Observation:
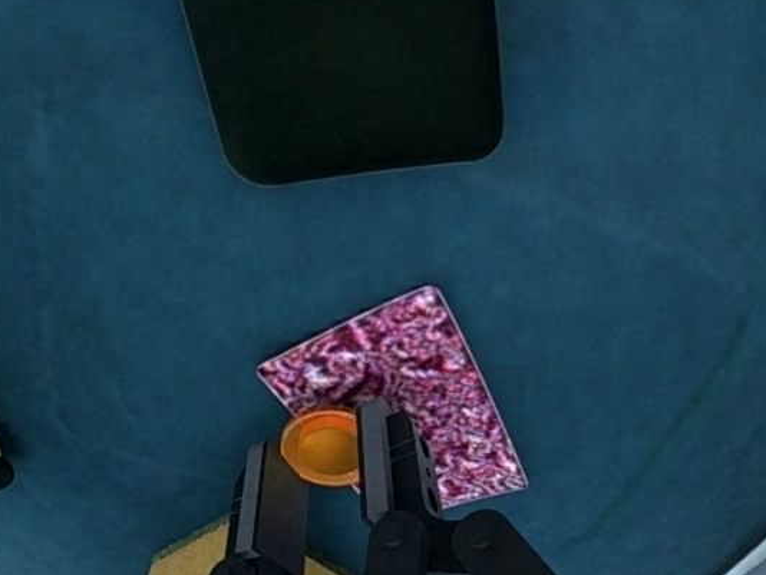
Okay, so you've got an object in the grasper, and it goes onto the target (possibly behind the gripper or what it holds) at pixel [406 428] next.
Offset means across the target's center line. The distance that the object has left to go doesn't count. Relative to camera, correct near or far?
Far
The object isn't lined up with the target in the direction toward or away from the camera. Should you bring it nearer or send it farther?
Farther
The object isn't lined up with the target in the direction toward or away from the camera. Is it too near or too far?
Too near
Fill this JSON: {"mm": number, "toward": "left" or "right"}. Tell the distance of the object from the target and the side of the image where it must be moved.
{"mm": 22.2, "toward": "right"}
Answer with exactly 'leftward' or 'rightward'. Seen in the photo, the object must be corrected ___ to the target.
rightward
